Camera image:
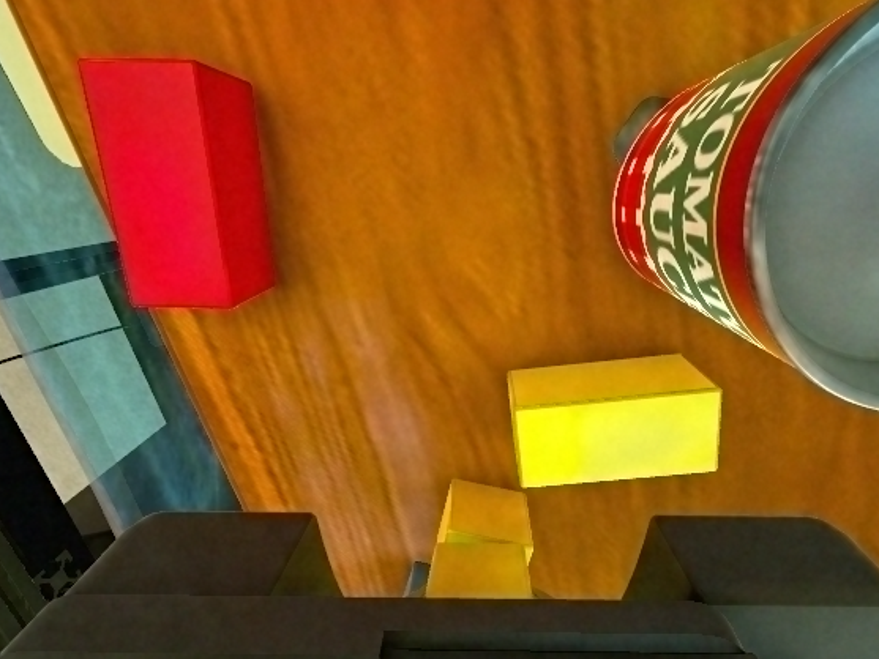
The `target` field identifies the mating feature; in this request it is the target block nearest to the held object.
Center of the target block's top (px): (481, 573)
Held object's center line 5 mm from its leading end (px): (480, 595)
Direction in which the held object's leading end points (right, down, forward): [0.02, -0.11, 0.99]
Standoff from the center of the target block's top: 5 mm
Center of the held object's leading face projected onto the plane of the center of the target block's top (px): (480, 573)
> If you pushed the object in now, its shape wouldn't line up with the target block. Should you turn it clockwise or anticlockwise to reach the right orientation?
Turn it clockwise.
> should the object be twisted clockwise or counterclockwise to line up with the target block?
clockwise
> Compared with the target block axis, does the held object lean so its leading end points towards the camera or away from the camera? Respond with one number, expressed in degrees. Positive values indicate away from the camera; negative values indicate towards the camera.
+13
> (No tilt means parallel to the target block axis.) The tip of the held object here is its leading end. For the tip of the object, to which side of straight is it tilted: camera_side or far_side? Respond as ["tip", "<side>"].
["tip", "far_side"]
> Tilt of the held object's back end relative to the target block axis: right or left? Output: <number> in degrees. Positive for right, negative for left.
0
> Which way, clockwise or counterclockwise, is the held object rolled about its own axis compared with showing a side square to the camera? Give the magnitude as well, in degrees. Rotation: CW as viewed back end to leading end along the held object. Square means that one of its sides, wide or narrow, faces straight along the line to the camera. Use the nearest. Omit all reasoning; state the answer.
0°
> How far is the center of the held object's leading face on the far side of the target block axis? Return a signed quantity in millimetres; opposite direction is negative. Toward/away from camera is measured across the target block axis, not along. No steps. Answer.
0
